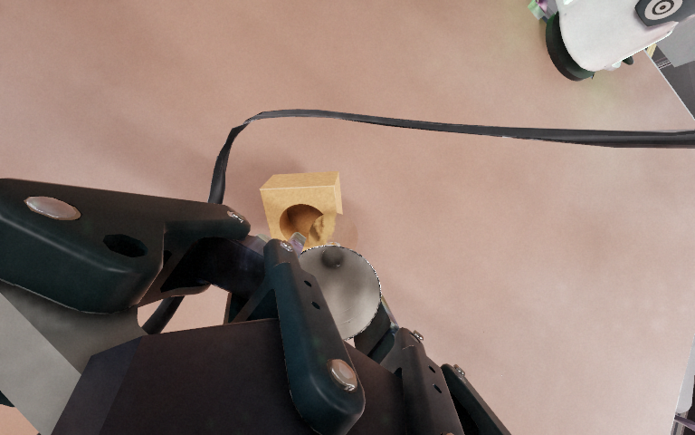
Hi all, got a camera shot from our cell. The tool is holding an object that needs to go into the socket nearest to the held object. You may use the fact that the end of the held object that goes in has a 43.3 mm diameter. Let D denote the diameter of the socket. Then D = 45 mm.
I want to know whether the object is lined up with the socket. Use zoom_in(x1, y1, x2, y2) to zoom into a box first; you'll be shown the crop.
zoom_in(210, 125, 520, 435)
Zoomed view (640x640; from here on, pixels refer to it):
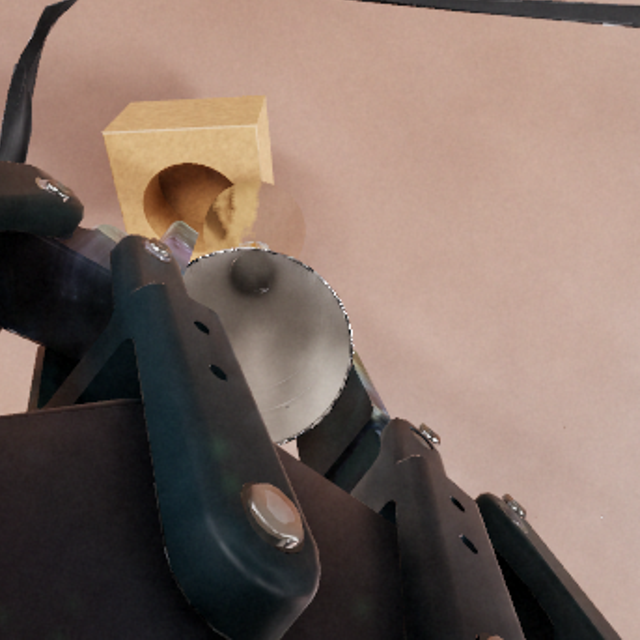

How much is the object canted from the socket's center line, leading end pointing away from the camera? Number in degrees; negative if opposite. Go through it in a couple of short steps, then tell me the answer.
If it were straight, the object would be seen about 32° from end-on
It's seen about 13° from end-on
Its tail end leans 32 - 13 = 19° towards the camera, so its leading end points away from the camera
So: 19
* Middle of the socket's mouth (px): (193,209)
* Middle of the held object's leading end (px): (254,231)
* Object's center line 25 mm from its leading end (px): (253,246)
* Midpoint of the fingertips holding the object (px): (244,311)
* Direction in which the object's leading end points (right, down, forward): [-0.04, -0.16, 0.99]
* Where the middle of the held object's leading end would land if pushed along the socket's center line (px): (256,220)
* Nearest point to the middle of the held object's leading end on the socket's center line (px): (189,219)
